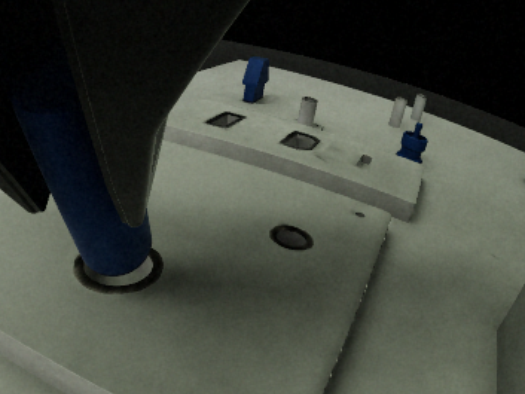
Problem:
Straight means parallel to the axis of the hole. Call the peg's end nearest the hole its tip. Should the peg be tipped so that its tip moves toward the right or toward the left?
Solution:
Its tip should move toward the left.
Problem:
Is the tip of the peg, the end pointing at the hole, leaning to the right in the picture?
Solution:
Yes
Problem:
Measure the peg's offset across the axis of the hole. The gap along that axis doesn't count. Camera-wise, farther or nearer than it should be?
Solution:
Nearer
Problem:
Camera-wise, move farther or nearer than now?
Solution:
Farther
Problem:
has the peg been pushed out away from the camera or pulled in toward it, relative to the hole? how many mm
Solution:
pulled in toward the camera, 9.4 mm
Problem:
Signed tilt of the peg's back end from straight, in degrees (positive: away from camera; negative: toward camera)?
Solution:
-28°
